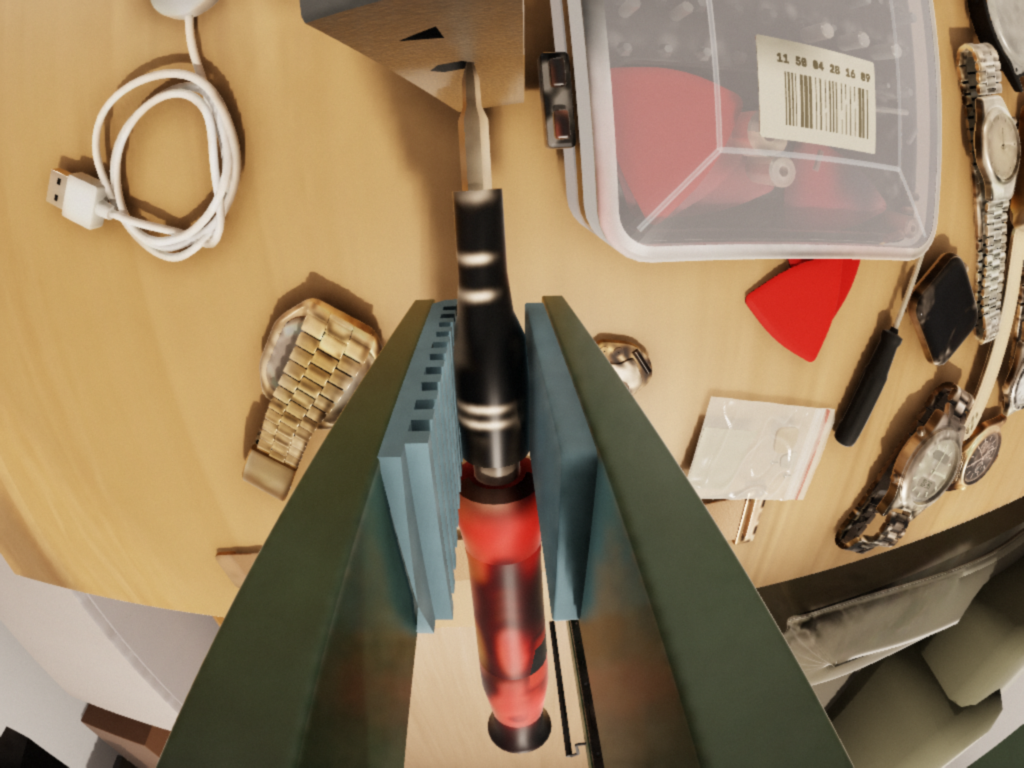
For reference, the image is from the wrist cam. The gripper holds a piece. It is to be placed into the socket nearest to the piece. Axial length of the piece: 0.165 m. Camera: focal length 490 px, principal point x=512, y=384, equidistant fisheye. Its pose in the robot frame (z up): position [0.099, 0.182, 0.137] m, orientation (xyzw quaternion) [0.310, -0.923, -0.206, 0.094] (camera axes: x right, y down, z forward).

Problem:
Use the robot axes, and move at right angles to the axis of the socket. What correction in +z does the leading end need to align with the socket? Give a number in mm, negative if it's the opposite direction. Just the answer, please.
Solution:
-2.2
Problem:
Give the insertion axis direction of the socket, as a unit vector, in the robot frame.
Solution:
[0.71, -0.70, 0.00]
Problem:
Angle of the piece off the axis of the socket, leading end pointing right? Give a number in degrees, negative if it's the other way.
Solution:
5
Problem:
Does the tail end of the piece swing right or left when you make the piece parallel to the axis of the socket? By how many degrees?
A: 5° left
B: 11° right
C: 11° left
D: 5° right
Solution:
D
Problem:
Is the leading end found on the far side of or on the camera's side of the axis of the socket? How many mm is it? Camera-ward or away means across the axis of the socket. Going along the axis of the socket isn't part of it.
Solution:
2.2 mm to the camera's side
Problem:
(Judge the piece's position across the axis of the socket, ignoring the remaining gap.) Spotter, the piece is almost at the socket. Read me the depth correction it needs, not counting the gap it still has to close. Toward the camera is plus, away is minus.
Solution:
-2.2 mm
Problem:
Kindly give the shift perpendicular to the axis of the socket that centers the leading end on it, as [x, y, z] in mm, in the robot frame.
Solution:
[1.7, 1.8, -2.2]
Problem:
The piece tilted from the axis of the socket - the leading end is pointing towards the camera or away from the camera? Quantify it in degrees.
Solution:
1° away
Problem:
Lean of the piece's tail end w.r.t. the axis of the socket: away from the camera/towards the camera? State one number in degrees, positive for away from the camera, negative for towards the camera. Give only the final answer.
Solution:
-1
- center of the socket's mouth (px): x=452, y=66
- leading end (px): x=469, y=62
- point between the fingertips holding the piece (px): x=490, y=365
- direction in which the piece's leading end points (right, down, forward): [-0.05, -0.91, -0.42]
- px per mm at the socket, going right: 7.1
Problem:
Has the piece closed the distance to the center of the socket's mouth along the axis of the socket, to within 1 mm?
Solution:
yes
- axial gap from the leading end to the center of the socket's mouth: 0.3 mm
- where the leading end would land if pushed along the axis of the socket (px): x=469, y=61
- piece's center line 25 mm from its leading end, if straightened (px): x=495, y=232
